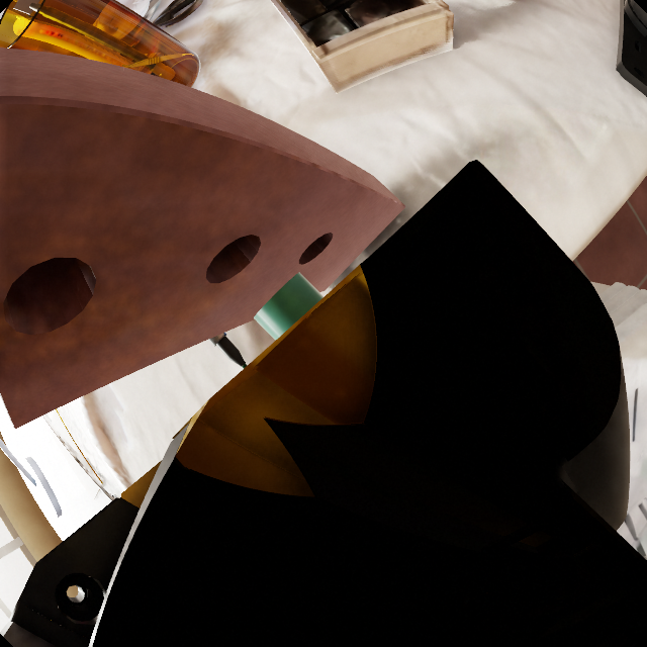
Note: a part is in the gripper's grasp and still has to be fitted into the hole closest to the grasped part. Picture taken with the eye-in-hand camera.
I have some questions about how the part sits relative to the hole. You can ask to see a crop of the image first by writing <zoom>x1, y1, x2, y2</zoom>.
<zoom>170, 200, 330, 360</zoom>
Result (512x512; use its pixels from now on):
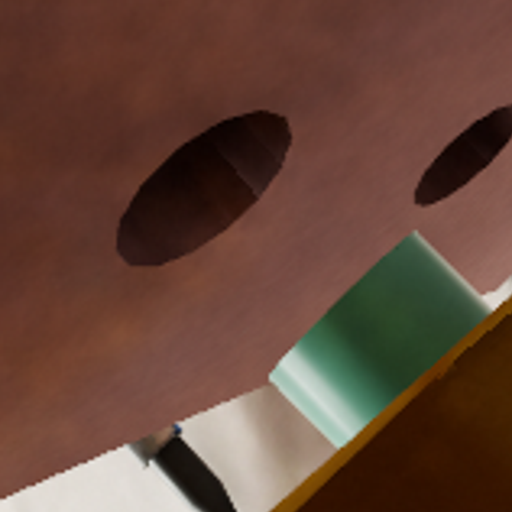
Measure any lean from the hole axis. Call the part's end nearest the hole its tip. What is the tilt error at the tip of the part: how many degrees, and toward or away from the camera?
10.5° toward the camera
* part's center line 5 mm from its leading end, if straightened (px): [382, 353]
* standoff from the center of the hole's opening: 0.015 m
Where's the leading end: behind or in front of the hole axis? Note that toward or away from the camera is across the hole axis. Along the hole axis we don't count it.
in front
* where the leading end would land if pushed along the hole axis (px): [219, 162]
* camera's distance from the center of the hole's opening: 8.0 cm
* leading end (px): [338, 302]
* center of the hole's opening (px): [205, 191]
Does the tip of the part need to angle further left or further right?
Further right
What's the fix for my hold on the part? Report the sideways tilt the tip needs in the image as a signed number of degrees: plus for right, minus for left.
4.1°
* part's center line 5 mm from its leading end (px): [386, 351]
